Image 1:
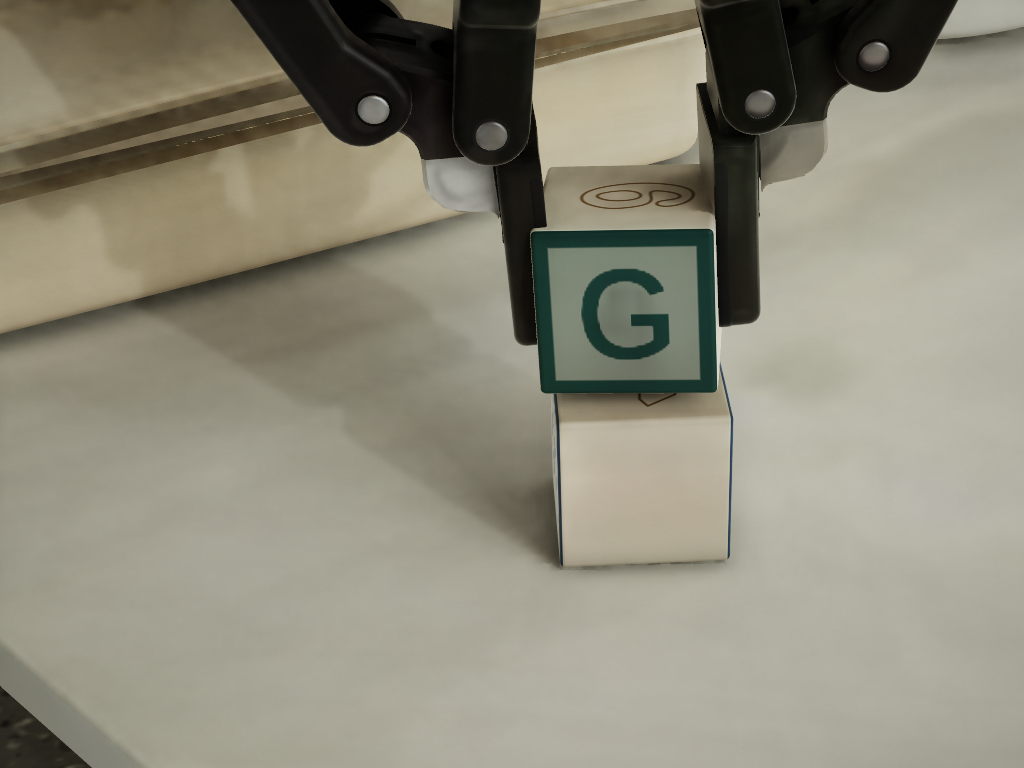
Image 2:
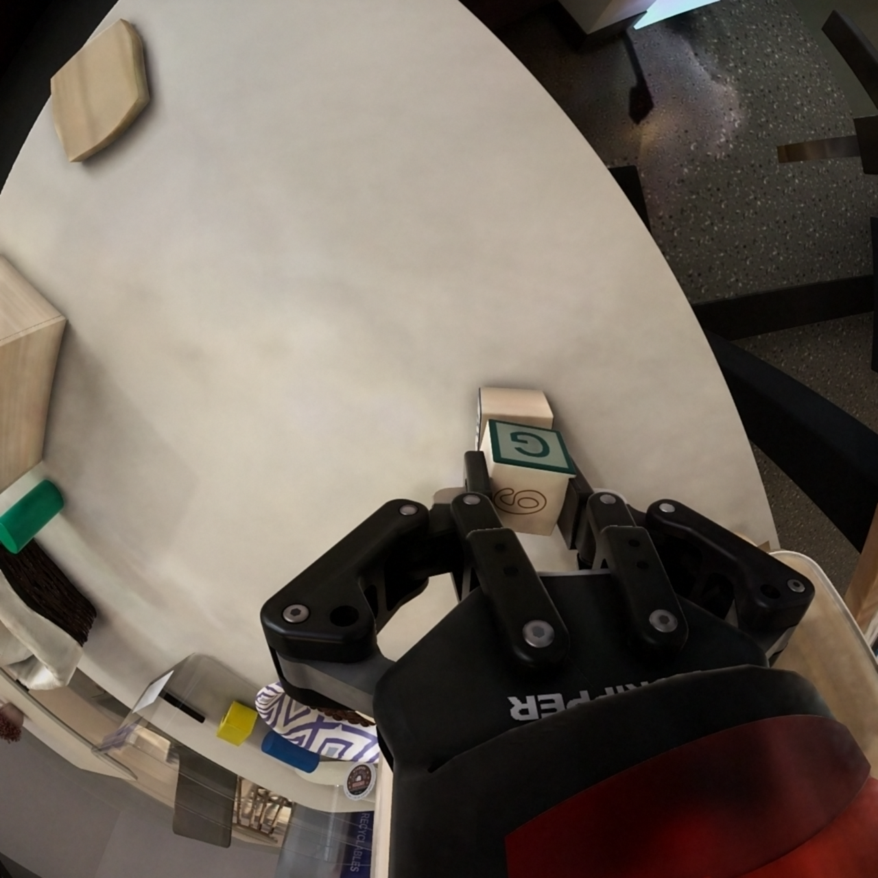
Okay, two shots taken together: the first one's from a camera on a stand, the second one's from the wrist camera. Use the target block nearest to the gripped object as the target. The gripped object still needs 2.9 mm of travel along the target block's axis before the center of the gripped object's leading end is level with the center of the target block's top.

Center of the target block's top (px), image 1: (638, 375)
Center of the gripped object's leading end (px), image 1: (634, 355)
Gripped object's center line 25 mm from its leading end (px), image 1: (628, 223)
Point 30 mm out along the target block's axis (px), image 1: (637, 220)
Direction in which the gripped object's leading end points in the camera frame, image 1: [0.07, 0.89, 0.45]
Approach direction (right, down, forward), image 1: [0.03, 0.86, 0.51]
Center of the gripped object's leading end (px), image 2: (515, 455)
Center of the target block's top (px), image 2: (514, 447)
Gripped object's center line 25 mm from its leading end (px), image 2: (522, 493)
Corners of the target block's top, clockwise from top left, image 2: (479, 412), (555, 416), (544, 480), (474, 477)
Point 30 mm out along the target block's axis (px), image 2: (521, 488)
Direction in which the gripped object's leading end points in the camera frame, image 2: [0.03, -0.52, 0.86]
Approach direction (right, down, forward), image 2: [0.06, -0.45, 0.89]
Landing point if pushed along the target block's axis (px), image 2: (514, 452)
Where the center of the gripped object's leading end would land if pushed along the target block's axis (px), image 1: (634, 370)

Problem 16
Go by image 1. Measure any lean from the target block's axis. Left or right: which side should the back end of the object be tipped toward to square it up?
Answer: Right

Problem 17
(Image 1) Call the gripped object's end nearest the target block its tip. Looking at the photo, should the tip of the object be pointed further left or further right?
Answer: It should be pointed further left.

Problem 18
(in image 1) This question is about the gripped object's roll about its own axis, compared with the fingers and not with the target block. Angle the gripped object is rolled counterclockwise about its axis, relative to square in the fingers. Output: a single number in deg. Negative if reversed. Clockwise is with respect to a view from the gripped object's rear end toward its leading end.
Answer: -8.1

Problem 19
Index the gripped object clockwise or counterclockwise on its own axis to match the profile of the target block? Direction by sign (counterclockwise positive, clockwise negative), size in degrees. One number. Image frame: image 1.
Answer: 8.2

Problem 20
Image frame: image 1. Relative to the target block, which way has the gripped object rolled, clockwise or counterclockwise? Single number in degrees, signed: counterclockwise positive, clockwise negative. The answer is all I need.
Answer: -8.2

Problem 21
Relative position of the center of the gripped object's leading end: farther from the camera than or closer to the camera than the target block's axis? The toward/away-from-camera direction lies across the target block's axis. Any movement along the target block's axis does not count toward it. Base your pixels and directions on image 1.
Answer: Farther

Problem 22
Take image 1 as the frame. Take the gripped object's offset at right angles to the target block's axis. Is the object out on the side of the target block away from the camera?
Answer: Yes

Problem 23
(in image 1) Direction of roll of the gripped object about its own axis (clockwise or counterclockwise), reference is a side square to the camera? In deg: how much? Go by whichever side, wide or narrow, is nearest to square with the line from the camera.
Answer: Clockwise, 4.8 degrees

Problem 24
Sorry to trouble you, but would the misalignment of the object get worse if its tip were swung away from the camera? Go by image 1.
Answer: No
